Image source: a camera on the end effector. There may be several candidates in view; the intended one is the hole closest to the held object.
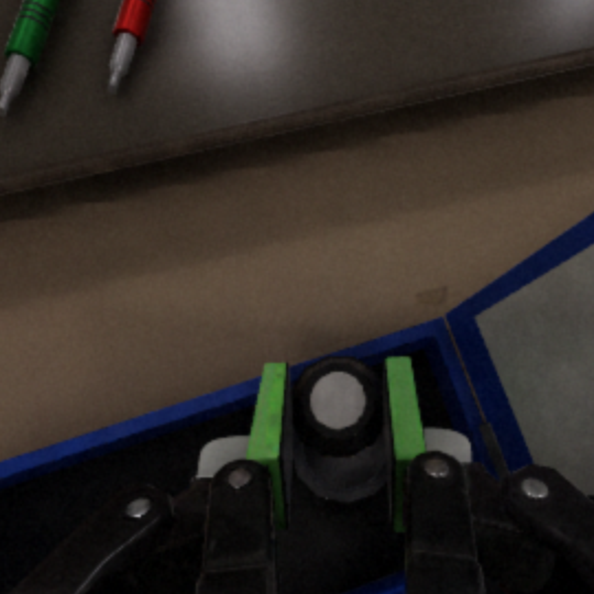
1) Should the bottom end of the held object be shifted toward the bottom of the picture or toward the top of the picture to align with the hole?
Down
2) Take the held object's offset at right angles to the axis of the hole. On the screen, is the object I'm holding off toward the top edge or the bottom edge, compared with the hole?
top
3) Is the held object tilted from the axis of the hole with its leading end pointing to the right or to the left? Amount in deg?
0°
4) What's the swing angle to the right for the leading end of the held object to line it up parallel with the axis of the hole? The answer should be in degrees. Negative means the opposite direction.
0
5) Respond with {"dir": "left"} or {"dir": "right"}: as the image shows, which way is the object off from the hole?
{"dir": "left"}
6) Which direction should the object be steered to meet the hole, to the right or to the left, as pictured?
It should be steered to the right.
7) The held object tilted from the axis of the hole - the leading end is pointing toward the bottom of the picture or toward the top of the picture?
Down
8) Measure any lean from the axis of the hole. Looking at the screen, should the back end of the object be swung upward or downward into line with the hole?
downward
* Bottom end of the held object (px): (339, 410)
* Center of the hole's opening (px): (345, 442)
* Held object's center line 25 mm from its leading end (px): (338, 400)
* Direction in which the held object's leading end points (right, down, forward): [0.00, 0.38, 0.93]
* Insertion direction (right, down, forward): [0.01, 0.32, 0.95]
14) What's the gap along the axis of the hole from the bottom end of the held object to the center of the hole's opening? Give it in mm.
Hard to tell when looking along the axis: roughly 8 to 29 mm. A look from the side would help.
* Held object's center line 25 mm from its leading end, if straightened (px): (337, 405)
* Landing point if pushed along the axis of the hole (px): (341, 413)
